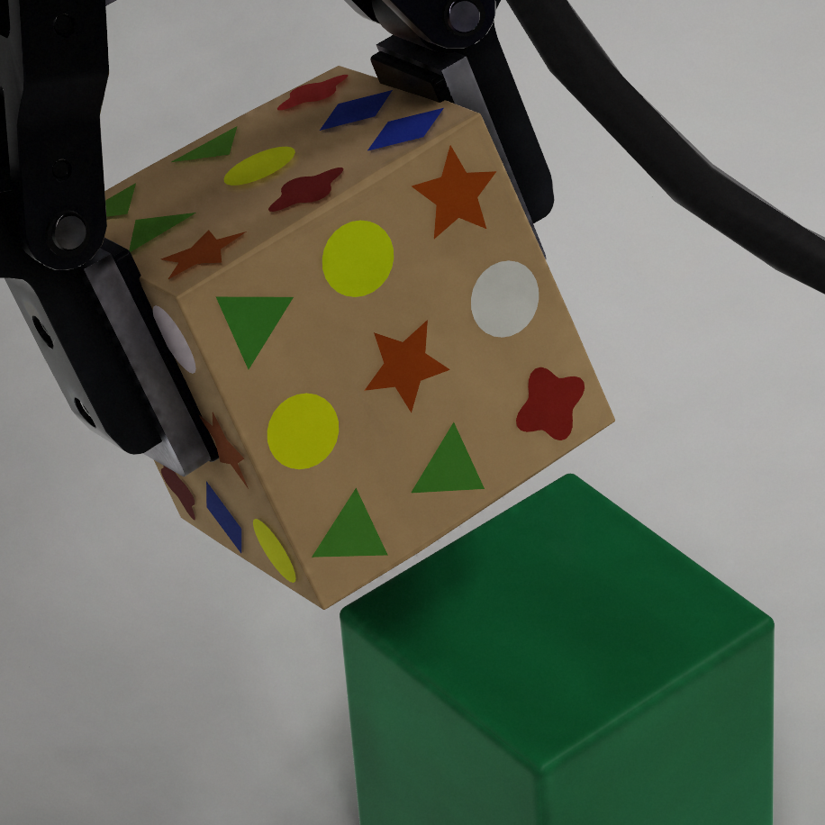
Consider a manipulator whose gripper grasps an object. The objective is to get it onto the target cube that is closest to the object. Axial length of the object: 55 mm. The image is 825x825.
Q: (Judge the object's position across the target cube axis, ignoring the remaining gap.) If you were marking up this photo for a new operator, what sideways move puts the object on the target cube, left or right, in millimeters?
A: Right, 22.8 mm
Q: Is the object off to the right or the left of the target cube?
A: It's off to the left.
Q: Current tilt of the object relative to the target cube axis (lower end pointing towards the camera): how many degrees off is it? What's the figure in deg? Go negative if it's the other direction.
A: 16
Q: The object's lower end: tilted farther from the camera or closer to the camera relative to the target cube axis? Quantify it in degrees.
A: closer, 16°
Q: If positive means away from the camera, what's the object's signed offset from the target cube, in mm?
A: +10.5 mm
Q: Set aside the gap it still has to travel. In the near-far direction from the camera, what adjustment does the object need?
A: Move it nearer the camera.
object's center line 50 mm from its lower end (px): [270, 199]
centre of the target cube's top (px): [555, 612]
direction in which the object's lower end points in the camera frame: [0.36, 0.83, 0.43]
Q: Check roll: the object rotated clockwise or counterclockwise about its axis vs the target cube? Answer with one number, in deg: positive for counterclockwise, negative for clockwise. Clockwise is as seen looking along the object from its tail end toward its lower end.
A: -9
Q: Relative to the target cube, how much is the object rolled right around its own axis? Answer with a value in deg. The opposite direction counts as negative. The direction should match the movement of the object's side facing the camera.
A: -9
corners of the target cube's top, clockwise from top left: [333, 607], [570, 465], [780, 617], [539, 773]
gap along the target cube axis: 19.7 mm
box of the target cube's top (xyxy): [333, 465, 780, 773]
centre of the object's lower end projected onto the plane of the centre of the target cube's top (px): [406, 576]
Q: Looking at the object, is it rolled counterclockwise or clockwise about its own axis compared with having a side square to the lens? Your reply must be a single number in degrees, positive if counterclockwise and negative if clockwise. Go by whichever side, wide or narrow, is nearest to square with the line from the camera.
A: 17
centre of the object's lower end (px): [398, 481]
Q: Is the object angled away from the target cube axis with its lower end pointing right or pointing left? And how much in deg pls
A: right, 18°
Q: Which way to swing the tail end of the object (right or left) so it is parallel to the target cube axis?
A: right
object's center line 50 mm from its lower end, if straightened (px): [377, 221]
